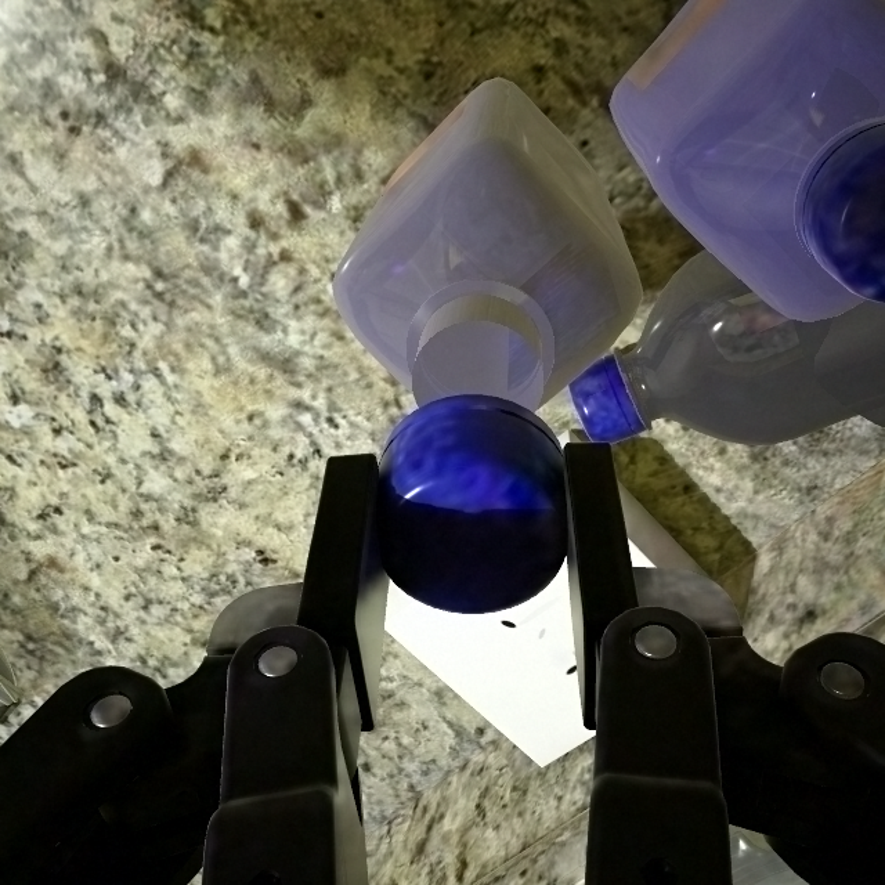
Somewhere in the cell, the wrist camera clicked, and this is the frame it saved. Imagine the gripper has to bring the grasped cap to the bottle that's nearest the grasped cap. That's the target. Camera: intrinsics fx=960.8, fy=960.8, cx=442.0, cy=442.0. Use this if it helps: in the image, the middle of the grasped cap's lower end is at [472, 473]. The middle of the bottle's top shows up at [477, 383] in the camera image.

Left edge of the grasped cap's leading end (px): [378, 469]
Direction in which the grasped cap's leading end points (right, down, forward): [0.04, -0.56, 0.83]
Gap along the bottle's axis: 35.3 mm
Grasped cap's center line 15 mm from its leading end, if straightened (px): [469, 522]
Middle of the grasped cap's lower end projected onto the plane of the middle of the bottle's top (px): [478, 387]
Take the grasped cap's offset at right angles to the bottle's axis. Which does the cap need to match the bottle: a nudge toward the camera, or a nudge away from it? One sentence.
It needs a nudge toward the camera.
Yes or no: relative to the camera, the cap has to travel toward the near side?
Yes
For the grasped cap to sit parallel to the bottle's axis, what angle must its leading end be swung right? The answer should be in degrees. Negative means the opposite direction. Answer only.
2
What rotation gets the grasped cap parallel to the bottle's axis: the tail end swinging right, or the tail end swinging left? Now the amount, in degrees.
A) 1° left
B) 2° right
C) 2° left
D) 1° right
C
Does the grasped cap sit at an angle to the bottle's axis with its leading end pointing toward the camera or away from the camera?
Toward
